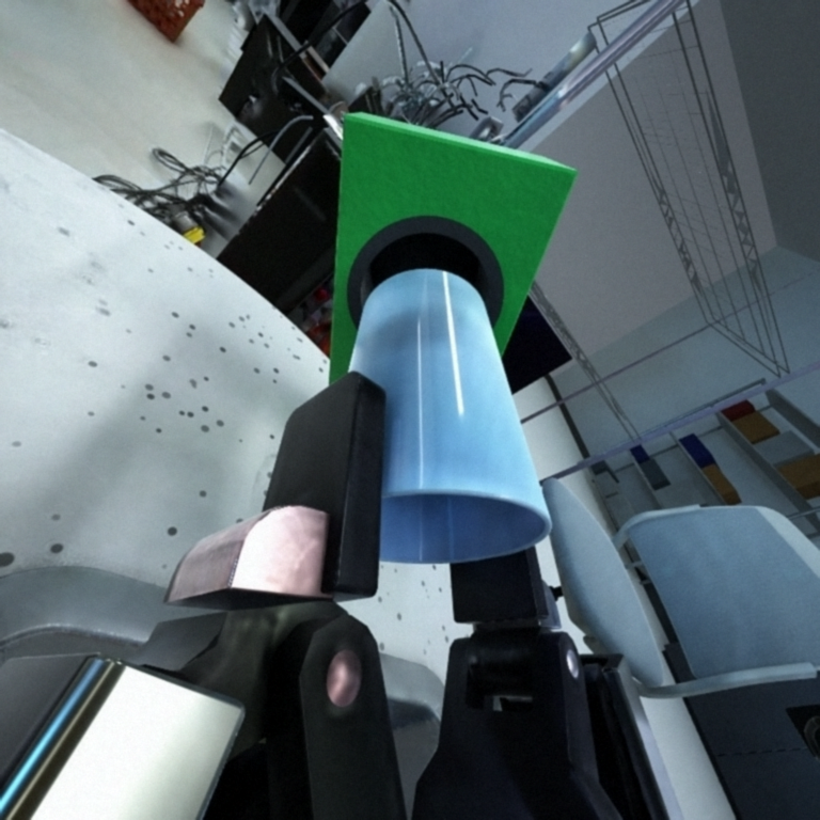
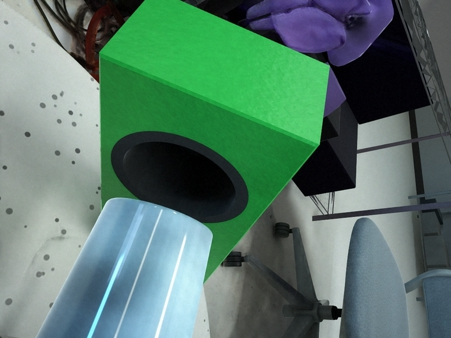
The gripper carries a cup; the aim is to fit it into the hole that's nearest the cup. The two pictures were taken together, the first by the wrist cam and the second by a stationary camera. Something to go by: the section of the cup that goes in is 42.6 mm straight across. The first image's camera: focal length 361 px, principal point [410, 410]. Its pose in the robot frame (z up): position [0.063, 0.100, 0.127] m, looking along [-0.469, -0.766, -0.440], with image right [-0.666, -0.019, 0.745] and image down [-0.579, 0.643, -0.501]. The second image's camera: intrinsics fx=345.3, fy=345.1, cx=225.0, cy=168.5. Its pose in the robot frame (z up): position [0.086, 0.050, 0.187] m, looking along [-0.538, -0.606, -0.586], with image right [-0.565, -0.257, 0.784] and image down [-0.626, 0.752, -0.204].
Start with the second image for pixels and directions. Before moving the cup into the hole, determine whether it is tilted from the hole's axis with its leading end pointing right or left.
Left
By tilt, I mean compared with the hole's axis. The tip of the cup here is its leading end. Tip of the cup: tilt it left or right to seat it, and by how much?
Right by 4.3°
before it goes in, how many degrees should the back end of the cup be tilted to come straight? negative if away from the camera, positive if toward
+14.3°
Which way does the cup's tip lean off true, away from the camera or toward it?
Toward
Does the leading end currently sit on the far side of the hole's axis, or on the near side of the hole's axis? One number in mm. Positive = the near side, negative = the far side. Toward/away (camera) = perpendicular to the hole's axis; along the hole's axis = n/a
0.6
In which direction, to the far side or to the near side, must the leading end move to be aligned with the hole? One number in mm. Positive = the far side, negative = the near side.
0.6
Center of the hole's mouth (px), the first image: [424, 302]
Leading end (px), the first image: [423, 321]
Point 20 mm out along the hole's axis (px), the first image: [425, 329]
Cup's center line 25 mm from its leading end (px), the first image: [425, 383]
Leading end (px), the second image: [161, 218]
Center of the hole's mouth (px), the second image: [178, 183]
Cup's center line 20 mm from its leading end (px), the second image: [140, 276]
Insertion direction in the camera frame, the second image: [0.26, -0.75, 0.61]
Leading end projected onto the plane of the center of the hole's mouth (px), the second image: [177, 182]
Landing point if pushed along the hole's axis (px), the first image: [423, 300]
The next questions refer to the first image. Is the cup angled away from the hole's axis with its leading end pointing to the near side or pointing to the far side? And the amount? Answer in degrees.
Near side, 14.9 deg
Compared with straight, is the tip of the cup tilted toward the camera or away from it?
The tip is tilted 14.9° toward the camera.
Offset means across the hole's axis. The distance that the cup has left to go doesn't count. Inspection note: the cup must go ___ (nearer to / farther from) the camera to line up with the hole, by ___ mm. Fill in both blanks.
Farther from, 0.7 mm
